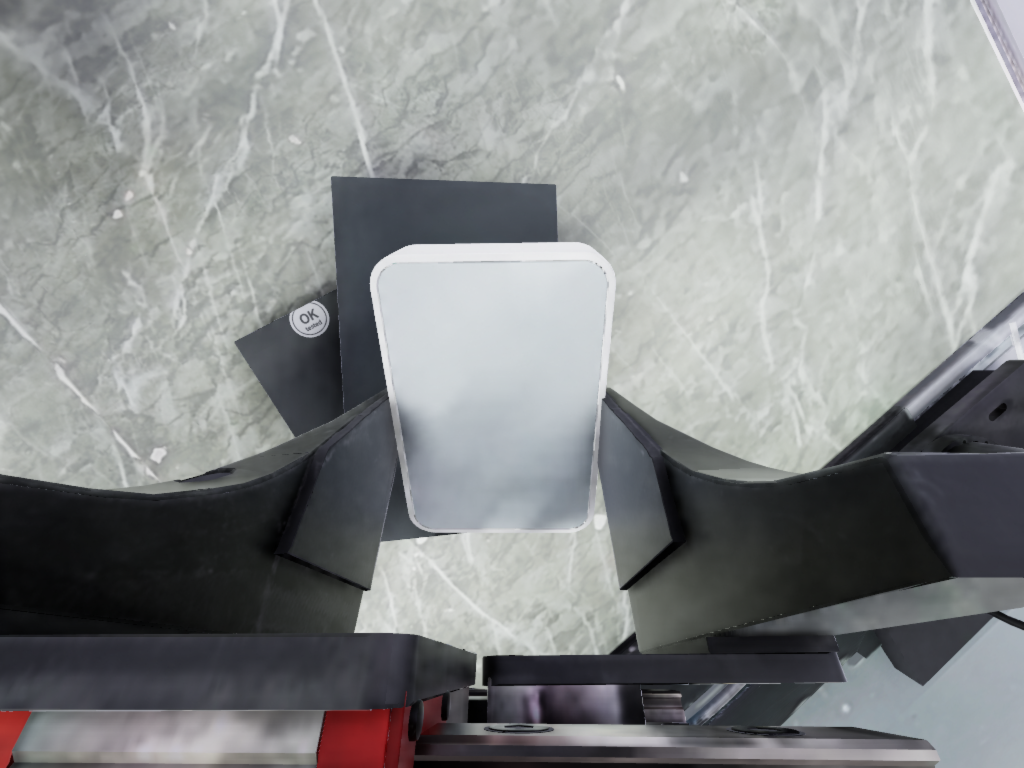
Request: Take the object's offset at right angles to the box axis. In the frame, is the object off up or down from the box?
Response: down
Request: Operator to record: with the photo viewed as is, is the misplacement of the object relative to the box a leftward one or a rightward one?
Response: Rightward
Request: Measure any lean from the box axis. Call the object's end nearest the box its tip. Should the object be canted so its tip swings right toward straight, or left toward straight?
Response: Left
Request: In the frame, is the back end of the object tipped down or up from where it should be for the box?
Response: down
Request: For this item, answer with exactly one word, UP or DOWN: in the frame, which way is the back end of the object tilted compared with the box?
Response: DOWN
